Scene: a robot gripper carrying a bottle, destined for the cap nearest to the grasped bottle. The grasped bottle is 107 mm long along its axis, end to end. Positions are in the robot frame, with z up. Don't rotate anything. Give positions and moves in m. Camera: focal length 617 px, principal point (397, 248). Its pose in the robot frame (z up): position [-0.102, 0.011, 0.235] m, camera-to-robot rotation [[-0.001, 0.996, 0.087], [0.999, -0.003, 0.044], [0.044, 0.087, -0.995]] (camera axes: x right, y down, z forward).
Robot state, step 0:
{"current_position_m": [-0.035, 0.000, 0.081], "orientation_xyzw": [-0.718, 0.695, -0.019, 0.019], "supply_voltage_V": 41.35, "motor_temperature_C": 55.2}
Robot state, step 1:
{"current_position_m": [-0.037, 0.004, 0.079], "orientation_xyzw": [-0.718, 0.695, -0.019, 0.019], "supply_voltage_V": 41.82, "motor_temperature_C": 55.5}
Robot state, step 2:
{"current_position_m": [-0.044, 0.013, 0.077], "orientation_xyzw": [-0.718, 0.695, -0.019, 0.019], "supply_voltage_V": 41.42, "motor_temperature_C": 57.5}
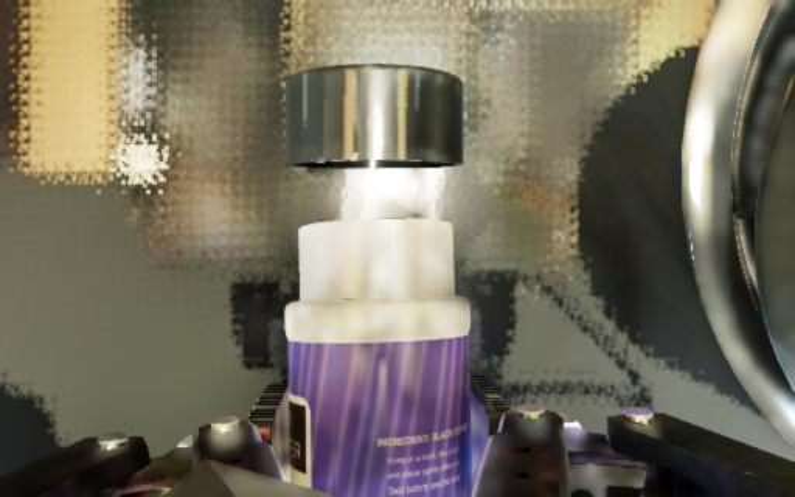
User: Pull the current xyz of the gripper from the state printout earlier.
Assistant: [-0.044, 0.013, 0.077]
